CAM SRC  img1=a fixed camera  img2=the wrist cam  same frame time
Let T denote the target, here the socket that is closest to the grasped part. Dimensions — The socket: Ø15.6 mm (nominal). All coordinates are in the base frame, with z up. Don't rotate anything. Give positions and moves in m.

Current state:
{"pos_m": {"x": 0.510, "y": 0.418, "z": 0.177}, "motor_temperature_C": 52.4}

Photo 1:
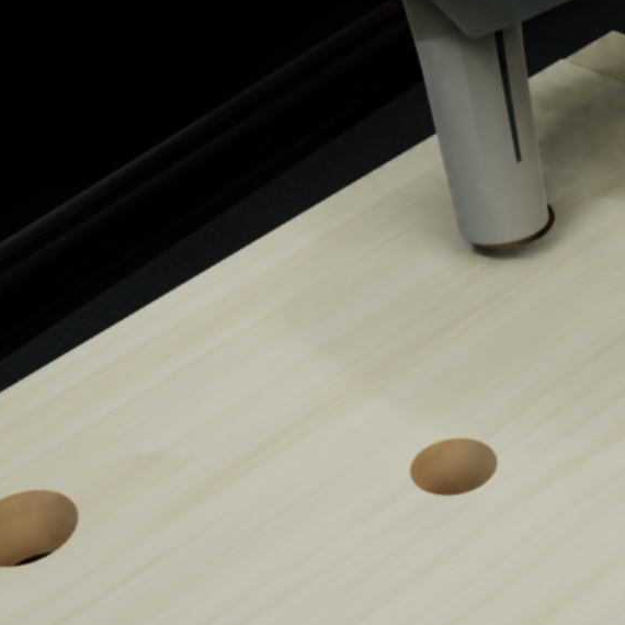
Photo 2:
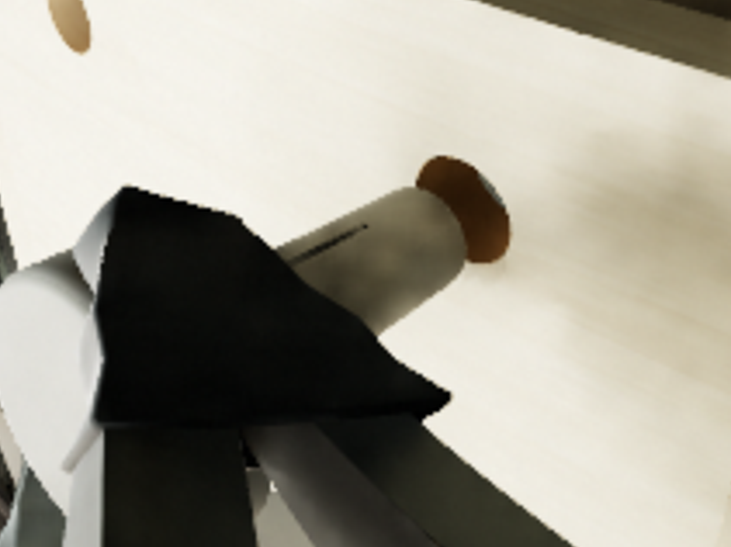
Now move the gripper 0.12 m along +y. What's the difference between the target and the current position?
{"x": 0.000, "y": 0.120, "z": 0.000}
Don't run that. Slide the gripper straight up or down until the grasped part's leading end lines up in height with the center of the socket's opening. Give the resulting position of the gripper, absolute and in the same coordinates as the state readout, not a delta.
{"x": 0.510, "y": 0.418, "z": 0.174}
